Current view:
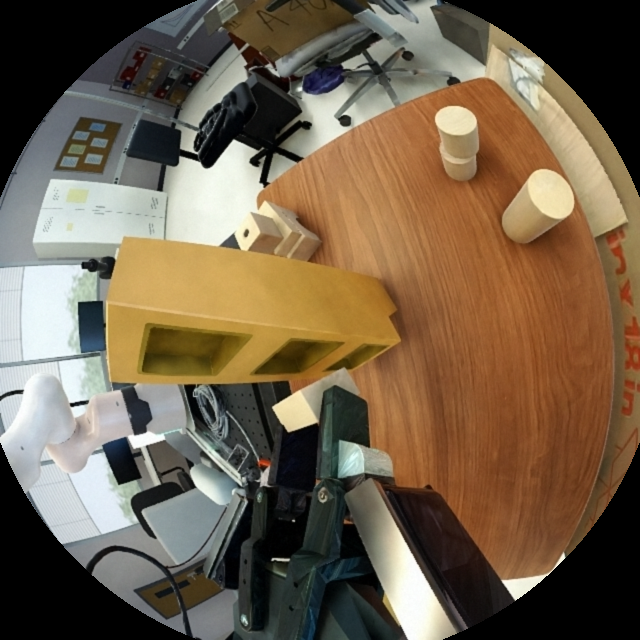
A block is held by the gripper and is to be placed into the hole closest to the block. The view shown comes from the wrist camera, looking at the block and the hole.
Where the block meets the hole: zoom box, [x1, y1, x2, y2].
[190, 260, 370, 440]
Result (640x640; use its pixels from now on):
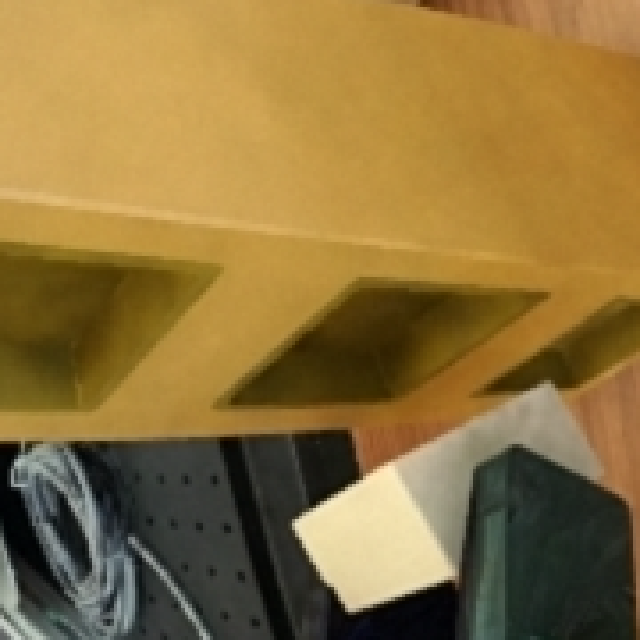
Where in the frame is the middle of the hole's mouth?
[380, 353]
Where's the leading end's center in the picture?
[415, 455]
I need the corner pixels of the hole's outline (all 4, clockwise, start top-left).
[220, 406], [361, 286], [539, 298], [393, 399]
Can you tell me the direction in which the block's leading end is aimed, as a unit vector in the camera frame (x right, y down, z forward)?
[-0.49, -0.83, 0.26]
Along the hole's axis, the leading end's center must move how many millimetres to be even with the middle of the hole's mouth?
15.0 mm
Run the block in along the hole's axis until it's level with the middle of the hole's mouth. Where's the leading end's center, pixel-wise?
[380, 354]
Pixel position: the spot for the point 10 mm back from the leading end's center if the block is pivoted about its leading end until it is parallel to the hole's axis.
[441, 525]
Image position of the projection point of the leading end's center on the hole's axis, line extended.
[415, 454]
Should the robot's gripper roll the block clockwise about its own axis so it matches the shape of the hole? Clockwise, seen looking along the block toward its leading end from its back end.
Yes
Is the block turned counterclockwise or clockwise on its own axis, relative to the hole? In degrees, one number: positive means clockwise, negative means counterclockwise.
-10.9
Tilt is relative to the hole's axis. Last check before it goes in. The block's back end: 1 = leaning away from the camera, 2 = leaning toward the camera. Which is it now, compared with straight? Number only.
1
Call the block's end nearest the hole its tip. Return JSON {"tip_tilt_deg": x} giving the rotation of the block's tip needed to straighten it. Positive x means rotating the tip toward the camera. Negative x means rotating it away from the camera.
{"tip_tilt_deg": -9.7}
